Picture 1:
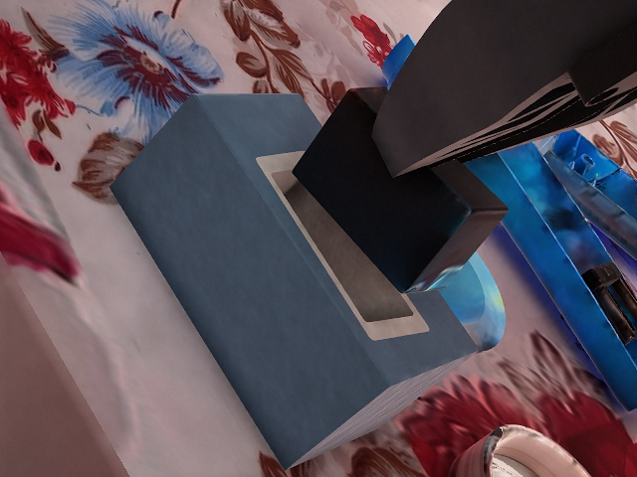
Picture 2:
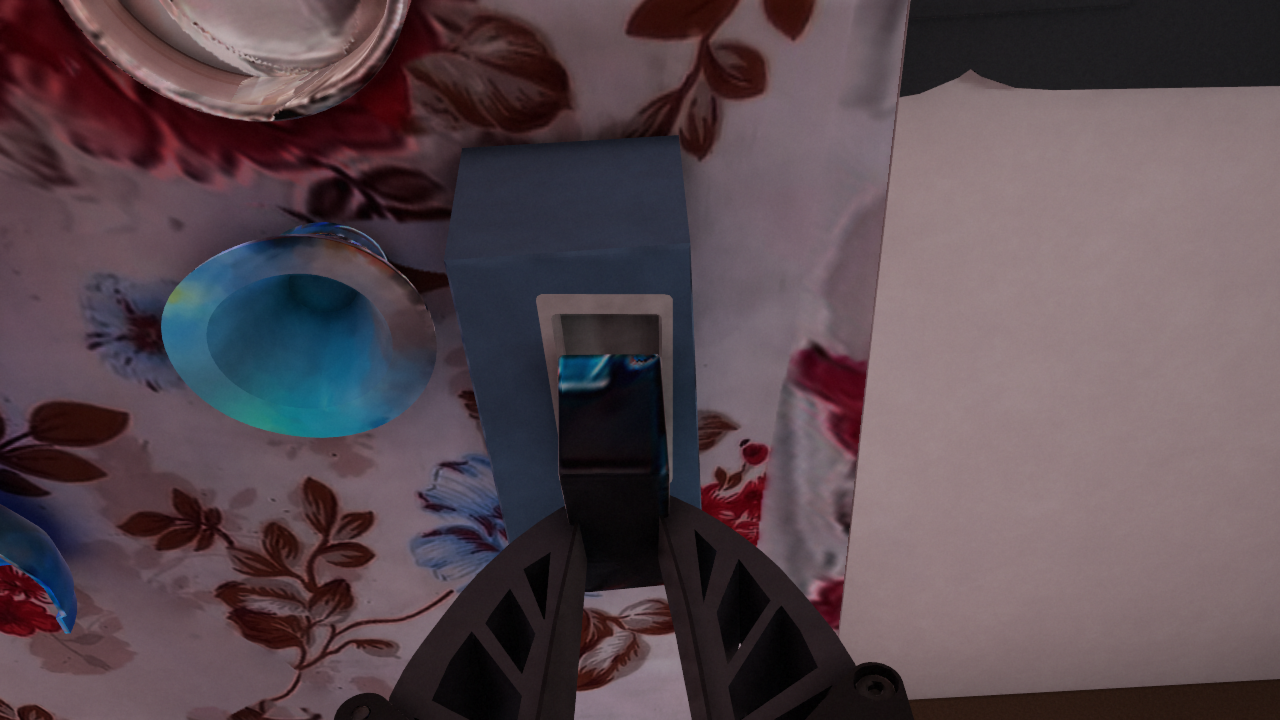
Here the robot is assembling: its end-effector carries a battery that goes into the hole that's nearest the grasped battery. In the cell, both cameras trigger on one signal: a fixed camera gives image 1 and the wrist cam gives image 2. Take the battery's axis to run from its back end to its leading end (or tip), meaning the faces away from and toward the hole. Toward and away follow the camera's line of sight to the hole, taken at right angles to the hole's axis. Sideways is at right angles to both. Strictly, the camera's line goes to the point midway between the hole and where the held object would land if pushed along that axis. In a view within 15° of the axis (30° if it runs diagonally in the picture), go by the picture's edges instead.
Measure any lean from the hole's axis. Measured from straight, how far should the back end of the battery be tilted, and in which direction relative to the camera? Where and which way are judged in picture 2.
9°, toward the camera
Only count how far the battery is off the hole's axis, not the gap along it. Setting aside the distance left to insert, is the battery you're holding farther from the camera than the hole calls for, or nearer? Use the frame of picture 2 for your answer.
Nearer
